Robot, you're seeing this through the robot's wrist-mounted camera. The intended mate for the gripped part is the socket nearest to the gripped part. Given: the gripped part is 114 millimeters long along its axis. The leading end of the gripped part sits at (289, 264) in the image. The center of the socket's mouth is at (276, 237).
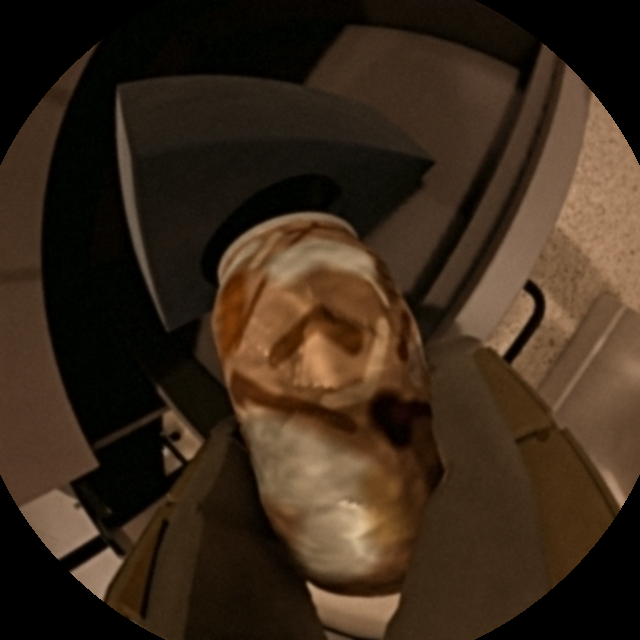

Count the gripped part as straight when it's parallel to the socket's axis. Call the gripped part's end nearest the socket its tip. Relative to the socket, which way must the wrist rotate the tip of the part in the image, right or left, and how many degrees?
Left, 14 degrees
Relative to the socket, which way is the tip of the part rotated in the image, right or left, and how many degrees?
Right, 14 degrees
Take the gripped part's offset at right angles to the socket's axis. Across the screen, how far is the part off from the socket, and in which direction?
1.7 mm to the left
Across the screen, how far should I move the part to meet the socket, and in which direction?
1.7 mm to the right
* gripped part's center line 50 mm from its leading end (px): (333, 392)
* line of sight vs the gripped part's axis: 58°
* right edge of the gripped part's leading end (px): (356, 237)
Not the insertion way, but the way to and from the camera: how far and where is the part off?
2.9 mm too close to the camera
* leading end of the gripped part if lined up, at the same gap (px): (294, 263)
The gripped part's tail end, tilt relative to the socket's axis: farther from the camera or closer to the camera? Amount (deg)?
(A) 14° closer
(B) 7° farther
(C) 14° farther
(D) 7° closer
A
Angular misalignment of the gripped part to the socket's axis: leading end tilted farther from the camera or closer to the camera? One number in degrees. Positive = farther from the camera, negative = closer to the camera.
14
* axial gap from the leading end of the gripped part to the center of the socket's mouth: 13.9 mm
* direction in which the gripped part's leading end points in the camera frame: [-0.32, -0.90, 0.31]
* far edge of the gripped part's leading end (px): (305, 290)
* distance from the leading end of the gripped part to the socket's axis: 3.3 mm
